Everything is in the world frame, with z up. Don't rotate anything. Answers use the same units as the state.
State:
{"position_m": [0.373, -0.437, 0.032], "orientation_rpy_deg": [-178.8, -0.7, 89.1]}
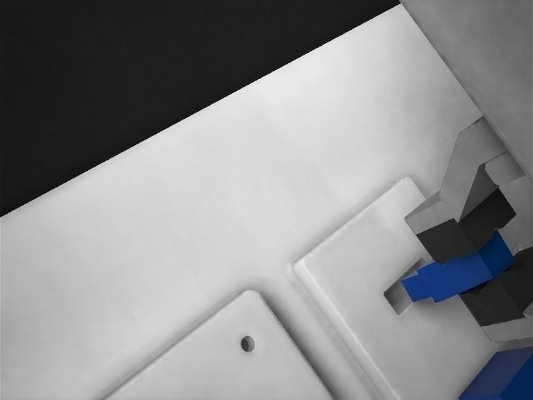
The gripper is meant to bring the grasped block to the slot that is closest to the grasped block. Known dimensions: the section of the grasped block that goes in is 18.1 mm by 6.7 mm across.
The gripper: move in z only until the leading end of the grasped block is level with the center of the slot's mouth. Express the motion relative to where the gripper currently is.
[0.000, 0.000, -0.006]
